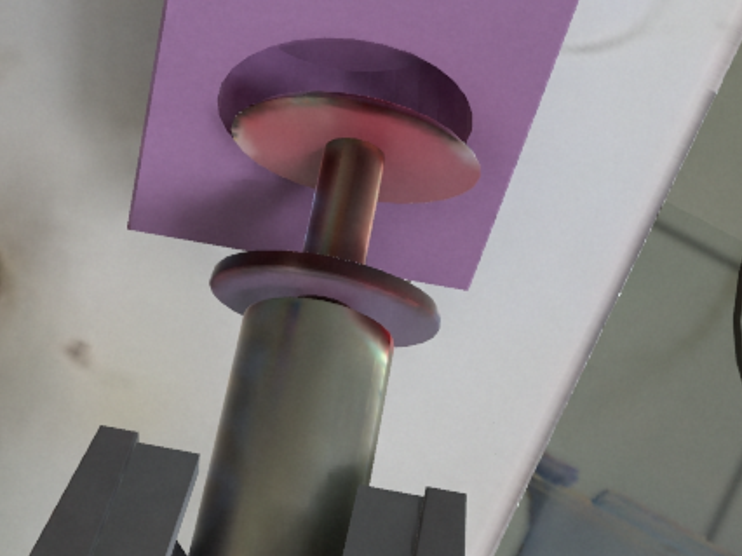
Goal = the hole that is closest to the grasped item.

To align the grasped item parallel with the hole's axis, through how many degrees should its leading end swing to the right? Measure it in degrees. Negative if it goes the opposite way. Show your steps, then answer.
Leading end at (357, 137)
50 mm back along its center line: (285, 493)
If it were straight, that would be at (331, 450)
The difference has a component of 42.9 px to the left
At about 8.49 px/mm, that's 42.9 / 8.49 = 5.1 mm
Its back end leans asin(5.1 / 50) = 6° that way, so its leading end points to the right
Answer: -6
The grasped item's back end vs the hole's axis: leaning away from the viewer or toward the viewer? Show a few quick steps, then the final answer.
If it were straight, the grasped item would be seen about 46° from end-on
It's seen about 61° from end-on
Its back end leans 61 - 46 = 15° away from the viewer, so its leading end points toward the viewer
Answer: away
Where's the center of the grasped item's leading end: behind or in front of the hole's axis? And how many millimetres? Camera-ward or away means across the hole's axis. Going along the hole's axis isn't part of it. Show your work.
Leading end at (357, 137), hole at (344, 114)
Gap along the axis ≈ 3.6 mm
Pushed straight in, it lands at (359, 118)
Its miss has a component of 3.3 px away from the viewer
Scale that way ≈ 5.16 px/mm
Offset = 3.3 / 5.16 = 0.6 mm
Answer: 0.6 mm behind
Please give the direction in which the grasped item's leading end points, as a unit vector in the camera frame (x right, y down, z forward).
[0.20, -0.84, 0.51]
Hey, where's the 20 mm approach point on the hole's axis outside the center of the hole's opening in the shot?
(334, 224)
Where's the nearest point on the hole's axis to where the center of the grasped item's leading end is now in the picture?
(342, 133)
